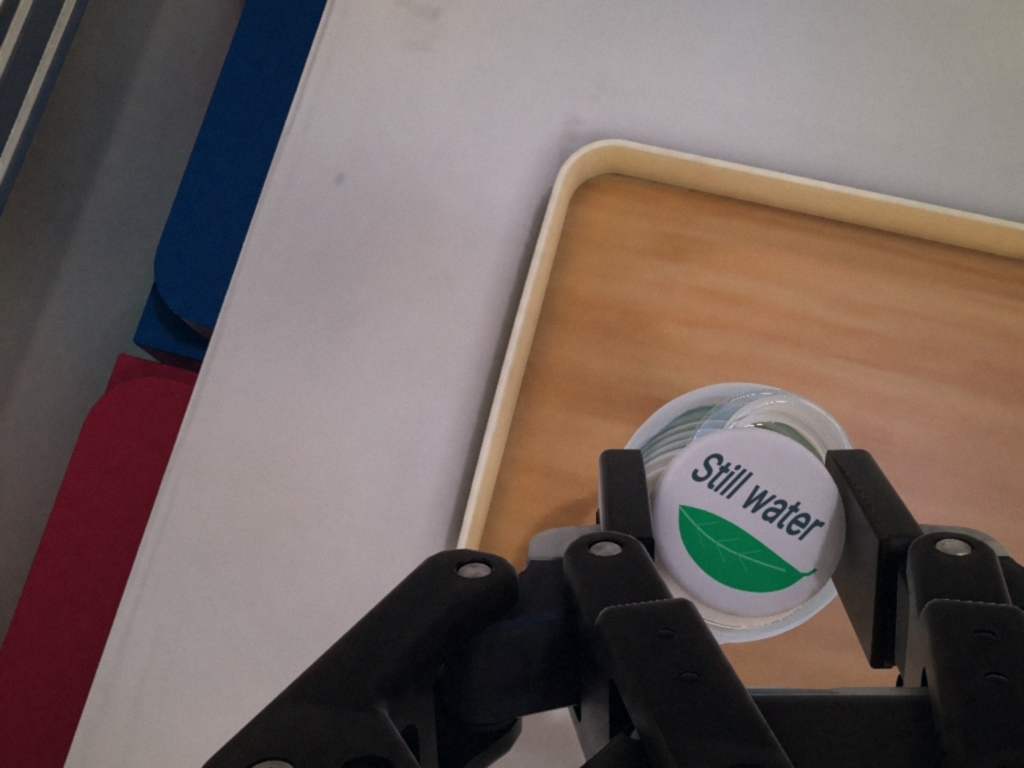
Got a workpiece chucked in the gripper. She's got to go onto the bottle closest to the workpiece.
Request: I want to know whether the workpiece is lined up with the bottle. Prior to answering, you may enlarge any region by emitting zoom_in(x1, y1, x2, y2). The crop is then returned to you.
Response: zoom_in(470, 278, 960, 768)
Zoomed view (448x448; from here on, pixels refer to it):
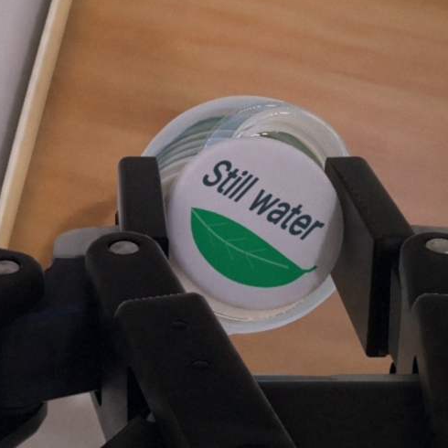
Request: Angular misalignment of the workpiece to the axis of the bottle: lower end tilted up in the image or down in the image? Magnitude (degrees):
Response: 3° down
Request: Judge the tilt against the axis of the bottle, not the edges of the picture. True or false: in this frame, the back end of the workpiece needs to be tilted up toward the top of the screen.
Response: False
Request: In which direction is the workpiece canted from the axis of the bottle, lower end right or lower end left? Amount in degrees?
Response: 0°
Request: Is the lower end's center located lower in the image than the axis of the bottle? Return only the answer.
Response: Yes
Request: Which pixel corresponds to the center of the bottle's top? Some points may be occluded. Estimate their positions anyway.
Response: (287, 167)
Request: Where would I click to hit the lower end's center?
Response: (243, 233)
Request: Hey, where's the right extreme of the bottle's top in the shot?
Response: (351, 166)
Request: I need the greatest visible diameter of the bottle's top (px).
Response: 129
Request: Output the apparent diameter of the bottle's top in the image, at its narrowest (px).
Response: 121
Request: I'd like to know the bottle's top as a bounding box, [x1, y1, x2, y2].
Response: [224, 106, 351, 230]
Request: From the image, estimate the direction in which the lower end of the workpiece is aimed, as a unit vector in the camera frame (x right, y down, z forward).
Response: [0.05, 0.28, 0.96]
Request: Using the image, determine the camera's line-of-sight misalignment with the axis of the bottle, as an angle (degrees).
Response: 14
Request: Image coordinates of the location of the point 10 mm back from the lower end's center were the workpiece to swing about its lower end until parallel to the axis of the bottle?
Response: (250, 228)
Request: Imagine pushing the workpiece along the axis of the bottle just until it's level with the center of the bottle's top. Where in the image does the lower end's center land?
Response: (237, 238)
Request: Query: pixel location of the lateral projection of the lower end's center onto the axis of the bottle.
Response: (295, 159)
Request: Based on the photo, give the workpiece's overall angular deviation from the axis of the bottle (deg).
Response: 3
